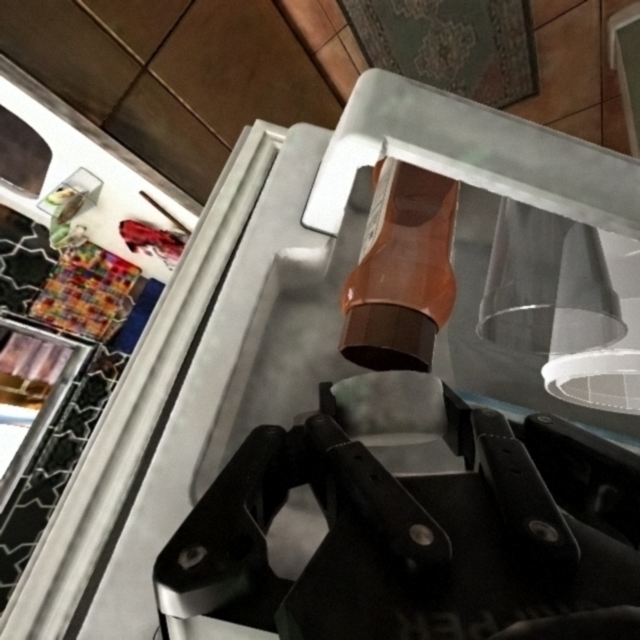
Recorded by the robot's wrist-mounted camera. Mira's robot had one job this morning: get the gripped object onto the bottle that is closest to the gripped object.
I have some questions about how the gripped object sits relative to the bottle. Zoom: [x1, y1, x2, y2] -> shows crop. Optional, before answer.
[260, 320, 470, 530]
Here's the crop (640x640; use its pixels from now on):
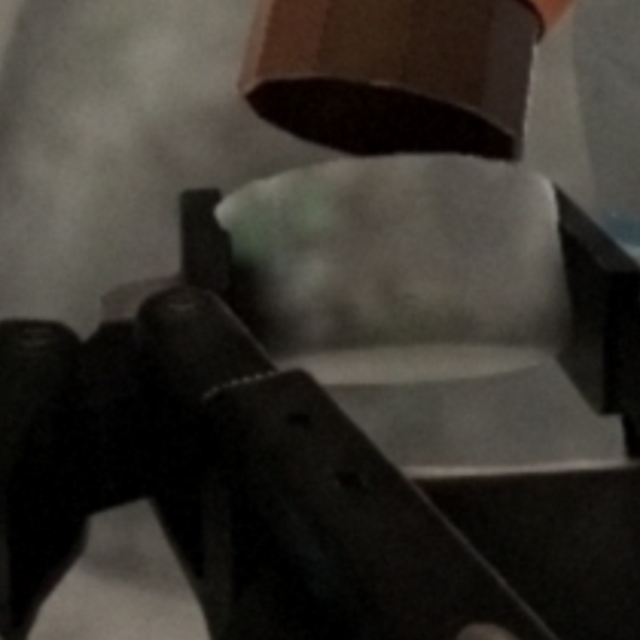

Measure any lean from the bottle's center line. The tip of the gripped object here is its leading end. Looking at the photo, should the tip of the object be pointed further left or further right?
It should be pointed further right.

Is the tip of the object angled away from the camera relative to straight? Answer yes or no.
yes

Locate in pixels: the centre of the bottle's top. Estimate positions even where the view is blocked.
[374, 127]

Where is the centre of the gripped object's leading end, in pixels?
[378, 209]

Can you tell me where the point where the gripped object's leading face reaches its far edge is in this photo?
[373, 249]

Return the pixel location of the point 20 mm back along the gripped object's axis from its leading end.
[394, 337]

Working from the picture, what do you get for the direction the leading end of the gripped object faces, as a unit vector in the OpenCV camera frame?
[-0.02, -0.87, 0.49]

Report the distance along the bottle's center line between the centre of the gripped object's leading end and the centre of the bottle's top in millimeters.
12.8 mm

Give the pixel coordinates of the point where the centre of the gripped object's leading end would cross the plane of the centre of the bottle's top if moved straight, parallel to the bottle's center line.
[391, 134]

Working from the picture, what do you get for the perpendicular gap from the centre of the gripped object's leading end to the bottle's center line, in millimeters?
3.7 mm
